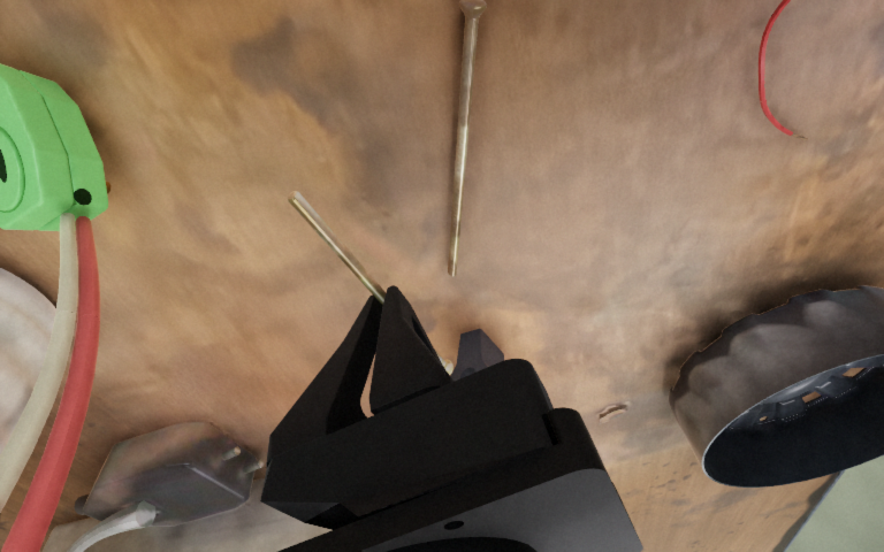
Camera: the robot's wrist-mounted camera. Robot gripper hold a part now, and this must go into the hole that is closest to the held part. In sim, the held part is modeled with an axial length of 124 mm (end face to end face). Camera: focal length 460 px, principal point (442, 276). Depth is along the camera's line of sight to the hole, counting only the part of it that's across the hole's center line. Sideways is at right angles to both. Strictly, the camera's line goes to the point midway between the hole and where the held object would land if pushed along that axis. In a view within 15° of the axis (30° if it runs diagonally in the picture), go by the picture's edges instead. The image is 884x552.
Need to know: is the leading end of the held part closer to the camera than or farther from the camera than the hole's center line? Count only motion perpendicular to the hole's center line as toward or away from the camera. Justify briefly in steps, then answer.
Leading end at (446, 369), hole at (467, 376)
Gap along the axis ≈ 10.5 mm
Pushed straight in, it lands at (457, 379)
Its miss has a component of 6.4 px farther from the camera
Scale that way ≈ 1.49 px/mm
Offset = 6.4 / 1.49 = 4.3 mm
=> farther

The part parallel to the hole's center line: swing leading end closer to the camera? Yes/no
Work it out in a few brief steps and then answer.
Leading end at (446, 369)
50 mm back along its center line: (401, 318)
If it were straight, that would be at (385, 313)
The difference has a component of 13.3 px closer to the camera
At about 1.4 px/mm, that's 13.3 / 1.4 = 9.5 mm
Its rear end leans asin(9.5 / 50) = 11° that way, so its leading end points farther from the camera
=> yes

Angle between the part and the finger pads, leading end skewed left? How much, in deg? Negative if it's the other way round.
1

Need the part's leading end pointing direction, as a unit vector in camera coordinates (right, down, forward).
[0.38, 0.57, 0.73]

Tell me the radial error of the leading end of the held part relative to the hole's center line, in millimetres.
6.3
